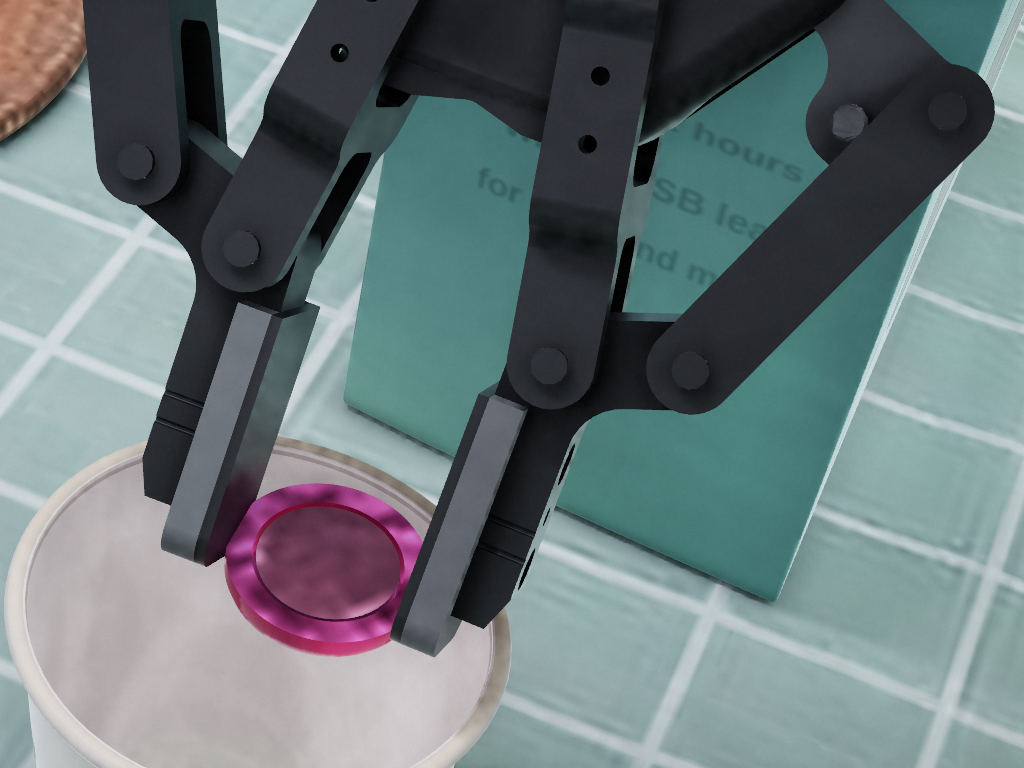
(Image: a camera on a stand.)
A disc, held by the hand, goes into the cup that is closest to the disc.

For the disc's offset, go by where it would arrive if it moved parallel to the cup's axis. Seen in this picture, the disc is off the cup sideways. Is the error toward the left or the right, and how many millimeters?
Toward the right, 8.1 mm

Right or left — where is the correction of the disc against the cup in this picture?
Left

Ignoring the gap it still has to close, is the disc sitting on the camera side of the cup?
No

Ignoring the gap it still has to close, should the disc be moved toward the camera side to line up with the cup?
Yes

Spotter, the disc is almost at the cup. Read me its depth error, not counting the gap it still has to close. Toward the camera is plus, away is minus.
-3.6 mm
